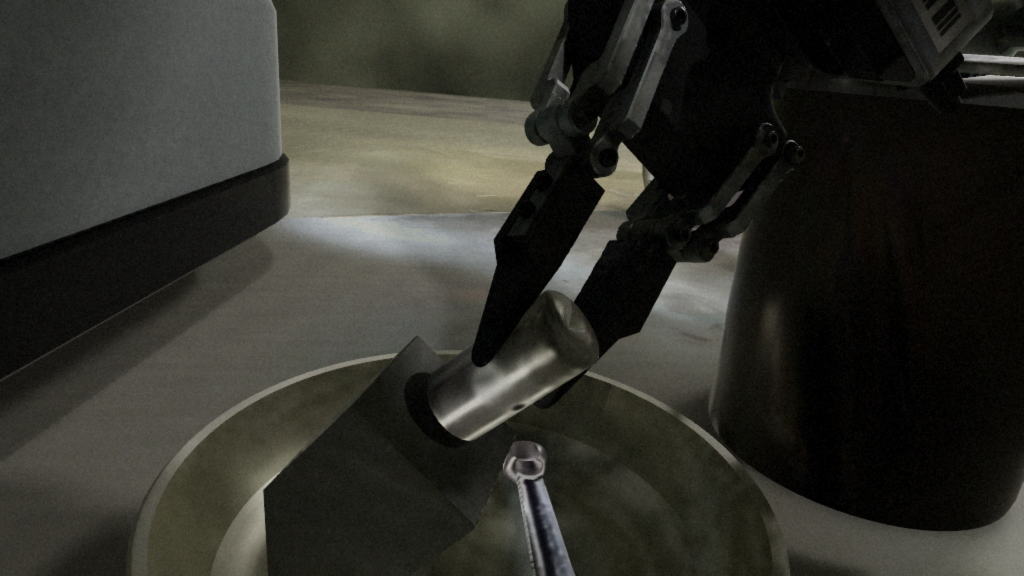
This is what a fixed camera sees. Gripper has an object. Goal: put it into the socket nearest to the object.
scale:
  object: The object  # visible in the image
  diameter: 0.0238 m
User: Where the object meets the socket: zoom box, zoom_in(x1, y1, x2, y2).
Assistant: zoom_in(320, 180, 610, 470)
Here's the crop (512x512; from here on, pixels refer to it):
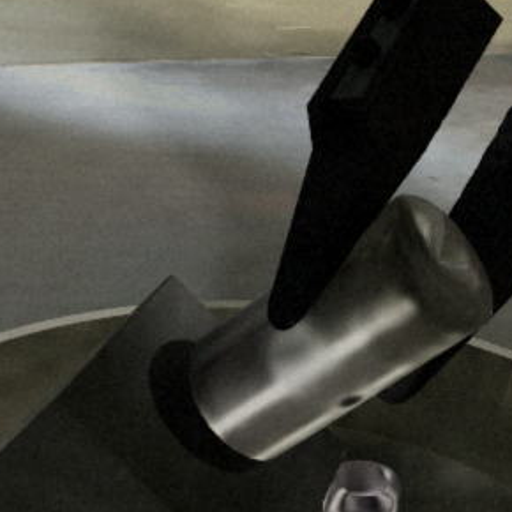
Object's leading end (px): (236, 398)
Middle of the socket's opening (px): (211, 404)
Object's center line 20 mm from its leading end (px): (321, 340)
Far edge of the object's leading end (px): (265, 372)
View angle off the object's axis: 55.6 degrees
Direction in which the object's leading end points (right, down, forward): [-0.73, 0.54, 0.41]
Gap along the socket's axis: 2.9 mm
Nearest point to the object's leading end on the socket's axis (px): (222, 395)
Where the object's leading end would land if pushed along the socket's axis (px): (226, 407)
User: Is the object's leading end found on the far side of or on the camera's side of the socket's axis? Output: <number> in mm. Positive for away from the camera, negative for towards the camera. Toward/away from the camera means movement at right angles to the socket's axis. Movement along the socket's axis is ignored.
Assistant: +2.6
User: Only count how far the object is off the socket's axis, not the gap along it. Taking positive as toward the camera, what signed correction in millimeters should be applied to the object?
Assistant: +2.6 mm
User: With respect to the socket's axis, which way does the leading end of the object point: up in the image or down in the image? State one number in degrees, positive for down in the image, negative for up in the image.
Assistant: -5.5
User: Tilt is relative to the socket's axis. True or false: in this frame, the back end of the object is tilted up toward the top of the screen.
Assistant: False
